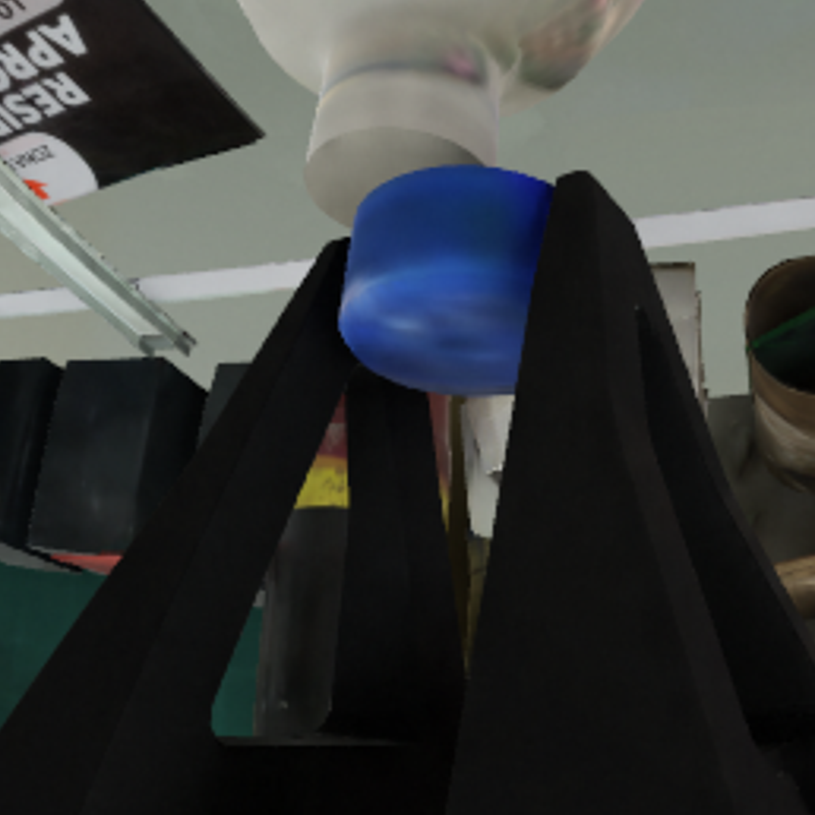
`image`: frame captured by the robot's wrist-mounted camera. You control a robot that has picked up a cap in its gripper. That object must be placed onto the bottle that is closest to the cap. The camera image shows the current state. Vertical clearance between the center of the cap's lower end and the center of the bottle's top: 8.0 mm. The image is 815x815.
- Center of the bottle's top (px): [398, 188]
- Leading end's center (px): [473, 236]
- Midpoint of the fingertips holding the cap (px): [476, 230]
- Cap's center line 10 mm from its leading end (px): [468, 312]
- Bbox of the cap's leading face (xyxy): [354, 165, 593, 293]
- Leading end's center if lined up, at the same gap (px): [392, 242]
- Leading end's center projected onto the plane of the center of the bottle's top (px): [476, 181]
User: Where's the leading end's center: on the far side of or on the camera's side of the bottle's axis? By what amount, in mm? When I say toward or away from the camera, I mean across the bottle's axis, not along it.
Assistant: 3.0 mm to the camera's side
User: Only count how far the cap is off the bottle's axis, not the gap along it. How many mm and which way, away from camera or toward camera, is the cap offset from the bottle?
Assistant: 3.0 mm toward the camera.
